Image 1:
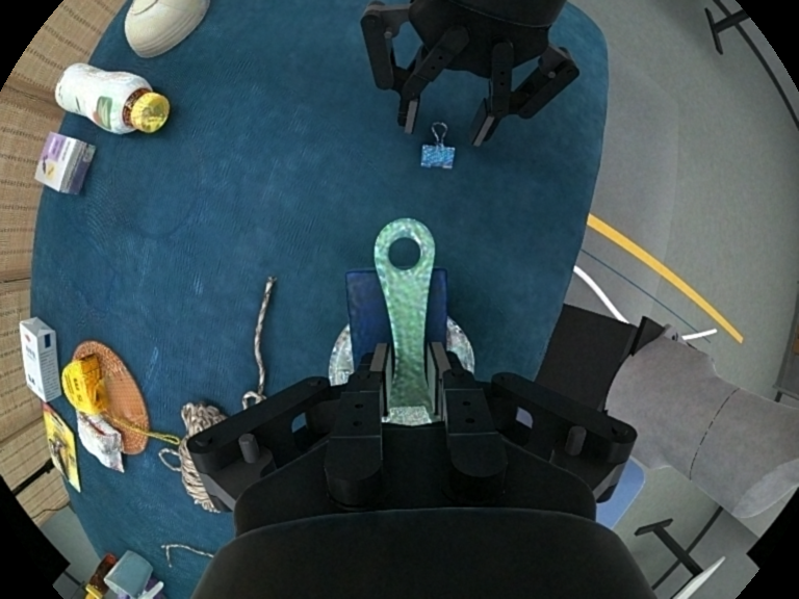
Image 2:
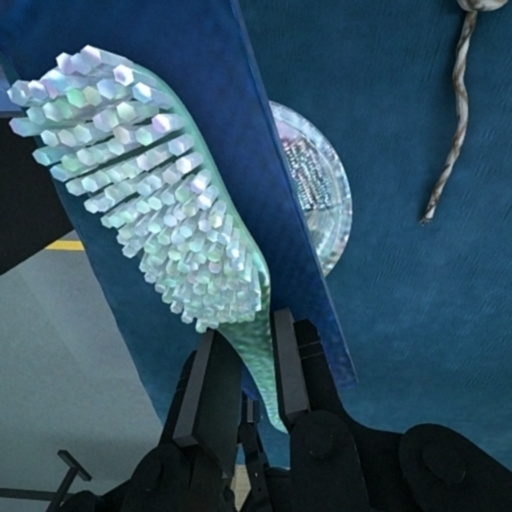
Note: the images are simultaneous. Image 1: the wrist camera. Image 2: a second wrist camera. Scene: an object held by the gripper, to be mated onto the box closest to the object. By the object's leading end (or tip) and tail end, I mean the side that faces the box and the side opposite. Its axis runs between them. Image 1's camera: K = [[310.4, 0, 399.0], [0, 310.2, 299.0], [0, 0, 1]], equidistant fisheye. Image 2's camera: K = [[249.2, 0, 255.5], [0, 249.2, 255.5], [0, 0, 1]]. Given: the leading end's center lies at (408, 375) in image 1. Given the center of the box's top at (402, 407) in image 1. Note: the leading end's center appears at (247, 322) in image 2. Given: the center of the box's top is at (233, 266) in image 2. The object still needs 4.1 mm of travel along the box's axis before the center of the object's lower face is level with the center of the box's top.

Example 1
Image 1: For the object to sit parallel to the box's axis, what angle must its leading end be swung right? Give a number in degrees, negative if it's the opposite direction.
-1.3
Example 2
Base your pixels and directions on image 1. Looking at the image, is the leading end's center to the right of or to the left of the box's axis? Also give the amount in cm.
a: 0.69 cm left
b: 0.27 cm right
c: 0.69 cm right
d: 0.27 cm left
c
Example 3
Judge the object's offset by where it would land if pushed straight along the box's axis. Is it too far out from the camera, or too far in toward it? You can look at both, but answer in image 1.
Too far in toward the camera, 20.5 mm.
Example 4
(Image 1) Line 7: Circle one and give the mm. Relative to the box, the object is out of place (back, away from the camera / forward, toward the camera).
Forward, toward the camera, 20.5 mm
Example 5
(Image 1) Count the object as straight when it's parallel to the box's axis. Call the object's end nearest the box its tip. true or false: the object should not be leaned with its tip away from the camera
true
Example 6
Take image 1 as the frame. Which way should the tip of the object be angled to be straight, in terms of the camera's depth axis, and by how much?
Toward the camera, 1.5°
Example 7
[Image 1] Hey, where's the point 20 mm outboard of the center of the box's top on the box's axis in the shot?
(405, 425)
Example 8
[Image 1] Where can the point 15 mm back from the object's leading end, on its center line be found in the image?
(411, 386)
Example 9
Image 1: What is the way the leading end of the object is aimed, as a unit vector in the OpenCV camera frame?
[-0.04, -0.13, 0.99]
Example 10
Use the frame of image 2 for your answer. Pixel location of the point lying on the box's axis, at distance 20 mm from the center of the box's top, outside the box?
(223, 308)
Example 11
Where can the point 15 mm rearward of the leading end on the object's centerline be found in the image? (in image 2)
(244, 359)
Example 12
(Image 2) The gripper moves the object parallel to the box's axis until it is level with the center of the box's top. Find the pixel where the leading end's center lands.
(248, 313)
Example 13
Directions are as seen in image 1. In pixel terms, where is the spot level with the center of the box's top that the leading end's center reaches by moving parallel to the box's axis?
(408, 372)
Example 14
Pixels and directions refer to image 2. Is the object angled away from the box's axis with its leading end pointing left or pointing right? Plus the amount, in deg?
Left, 1.9 degrees
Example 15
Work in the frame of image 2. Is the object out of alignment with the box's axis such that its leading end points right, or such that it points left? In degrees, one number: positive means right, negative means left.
-1.9
